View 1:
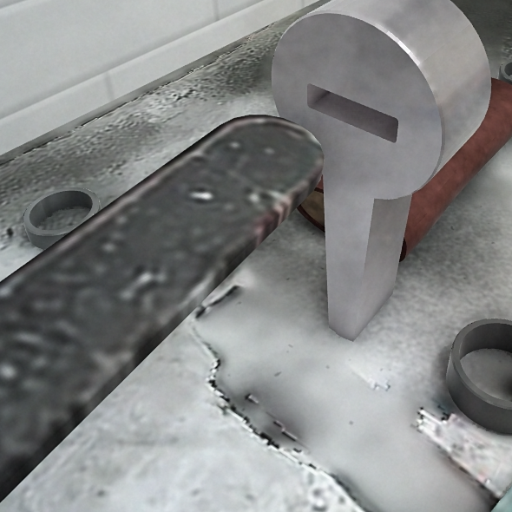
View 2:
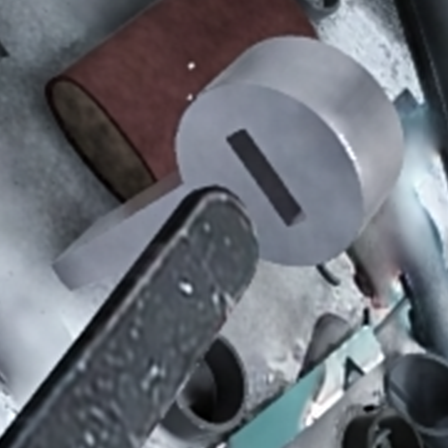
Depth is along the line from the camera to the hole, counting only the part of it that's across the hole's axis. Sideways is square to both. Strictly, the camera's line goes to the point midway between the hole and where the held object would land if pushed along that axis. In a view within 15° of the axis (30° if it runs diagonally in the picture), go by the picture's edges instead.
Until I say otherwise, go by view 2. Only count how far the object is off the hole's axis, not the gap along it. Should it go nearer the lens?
No
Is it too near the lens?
Yes
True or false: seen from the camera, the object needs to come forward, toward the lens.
False
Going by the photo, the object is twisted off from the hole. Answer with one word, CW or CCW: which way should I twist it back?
CCW
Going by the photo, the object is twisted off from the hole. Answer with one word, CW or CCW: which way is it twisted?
CW
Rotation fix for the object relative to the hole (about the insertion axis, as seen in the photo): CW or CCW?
CCW
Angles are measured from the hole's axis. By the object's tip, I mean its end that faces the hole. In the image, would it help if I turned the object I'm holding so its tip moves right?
Yes
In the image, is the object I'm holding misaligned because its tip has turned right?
No
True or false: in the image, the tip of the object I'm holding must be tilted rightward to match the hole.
True
